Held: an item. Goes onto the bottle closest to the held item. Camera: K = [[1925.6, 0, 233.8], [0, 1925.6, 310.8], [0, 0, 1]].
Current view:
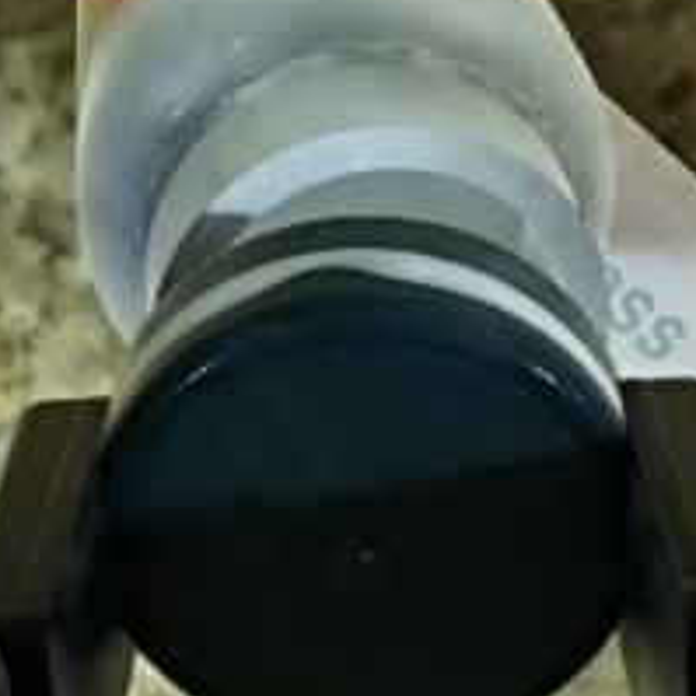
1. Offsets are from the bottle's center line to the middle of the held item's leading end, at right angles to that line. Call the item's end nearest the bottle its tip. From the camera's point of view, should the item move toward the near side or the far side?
Toward the near side.
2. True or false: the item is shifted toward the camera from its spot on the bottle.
False
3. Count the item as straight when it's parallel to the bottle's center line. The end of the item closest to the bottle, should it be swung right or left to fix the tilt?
It should be swung left.
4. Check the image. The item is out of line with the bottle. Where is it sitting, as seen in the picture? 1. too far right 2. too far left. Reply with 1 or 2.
2
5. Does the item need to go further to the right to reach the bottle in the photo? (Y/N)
Y
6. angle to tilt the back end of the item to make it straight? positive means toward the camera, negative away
-1.8°
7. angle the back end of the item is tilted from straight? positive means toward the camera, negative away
+1.8°
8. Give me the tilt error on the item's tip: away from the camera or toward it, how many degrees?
Away from the camera, 1.8°
